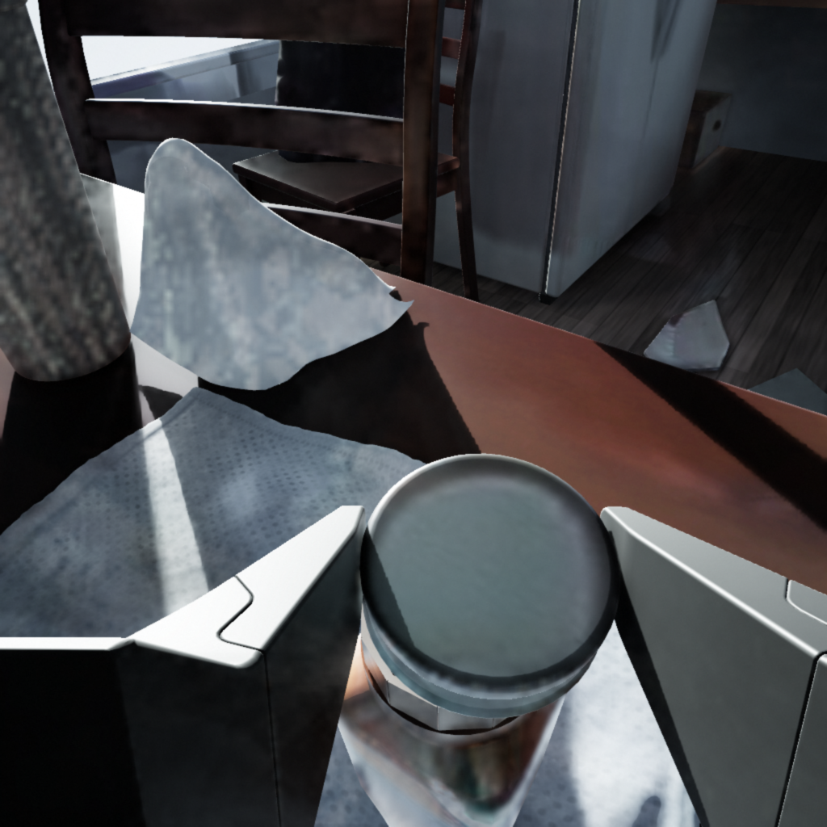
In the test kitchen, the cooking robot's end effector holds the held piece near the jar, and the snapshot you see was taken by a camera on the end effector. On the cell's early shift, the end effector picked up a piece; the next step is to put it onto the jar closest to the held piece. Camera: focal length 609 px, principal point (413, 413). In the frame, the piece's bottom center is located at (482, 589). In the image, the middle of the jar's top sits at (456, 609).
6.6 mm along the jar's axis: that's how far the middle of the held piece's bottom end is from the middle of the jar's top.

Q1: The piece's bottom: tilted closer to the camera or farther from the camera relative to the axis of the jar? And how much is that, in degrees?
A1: 8° farther

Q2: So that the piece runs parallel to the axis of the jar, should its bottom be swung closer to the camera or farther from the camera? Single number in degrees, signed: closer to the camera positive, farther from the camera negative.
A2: 8

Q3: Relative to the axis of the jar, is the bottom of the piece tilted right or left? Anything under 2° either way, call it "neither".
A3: left

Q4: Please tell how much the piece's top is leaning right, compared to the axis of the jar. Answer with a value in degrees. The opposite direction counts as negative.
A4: 3

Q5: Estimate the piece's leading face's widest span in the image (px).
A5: 247

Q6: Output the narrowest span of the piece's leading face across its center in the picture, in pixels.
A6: 225

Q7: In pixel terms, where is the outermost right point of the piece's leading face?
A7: (603, 601)

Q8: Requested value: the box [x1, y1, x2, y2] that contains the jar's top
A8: [360, 532, 556, 708]

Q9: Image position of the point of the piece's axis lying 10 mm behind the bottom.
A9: (487, 562)

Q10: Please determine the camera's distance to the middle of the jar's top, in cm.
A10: 11.8 cm

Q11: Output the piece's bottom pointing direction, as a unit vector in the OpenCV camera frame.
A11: [0.00, 0.66, 0.75]

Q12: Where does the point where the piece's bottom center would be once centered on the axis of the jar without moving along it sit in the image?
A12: (457, 588)

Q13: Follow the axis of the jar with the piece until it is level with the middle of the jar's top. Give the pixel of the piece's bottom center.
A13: (480, 610)

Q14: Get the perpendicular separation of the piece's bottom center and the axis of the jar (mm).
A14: 4.3
